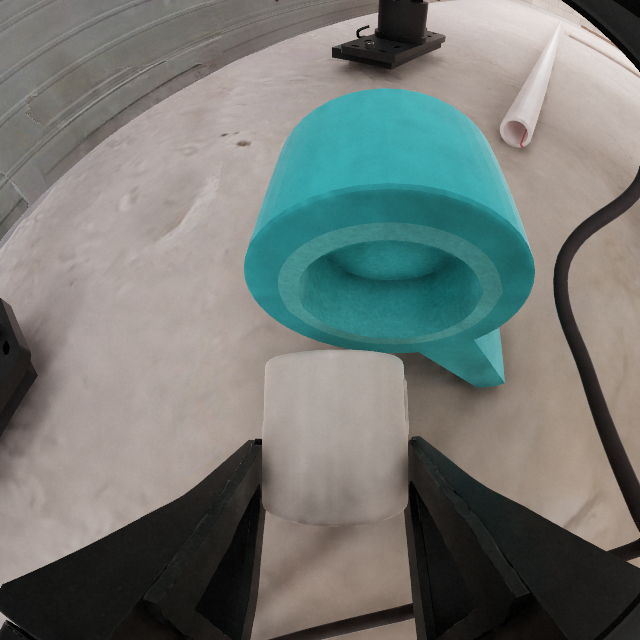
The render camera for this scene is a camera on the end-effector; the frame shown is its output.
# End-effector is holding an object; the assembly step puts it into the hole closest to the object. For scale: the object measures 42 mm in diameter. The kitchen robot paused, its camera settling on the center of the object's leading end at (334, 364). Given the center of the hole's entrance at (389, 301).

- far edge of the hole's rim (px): (381, 338)
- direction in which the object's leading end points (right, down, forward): [0.00, -0.95, 0.32]
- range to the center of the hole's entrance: 8.0 cm

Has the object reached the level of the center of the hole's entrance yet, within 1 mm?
no
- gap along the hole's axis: 9 mm
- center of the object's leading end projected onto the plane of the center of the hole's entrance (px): (337, 336)
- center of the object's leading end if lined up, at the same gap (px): (388, 336)

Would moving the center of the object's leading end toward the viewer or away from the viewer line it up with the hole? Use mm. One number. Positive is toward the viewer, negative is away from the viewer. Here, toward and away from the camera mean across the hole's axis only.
24

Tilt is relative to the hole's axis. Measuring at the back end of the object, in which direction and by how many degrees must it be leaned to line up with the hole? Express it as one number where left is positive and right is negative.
+6.1°

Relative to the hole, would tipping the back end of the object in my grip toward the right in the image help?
No

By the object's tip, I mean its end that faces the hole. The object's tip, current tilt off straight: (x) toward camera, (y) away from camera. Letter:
x

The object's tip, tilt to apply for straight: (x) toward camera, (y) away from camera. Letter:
y
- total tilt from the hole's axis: 9.9°
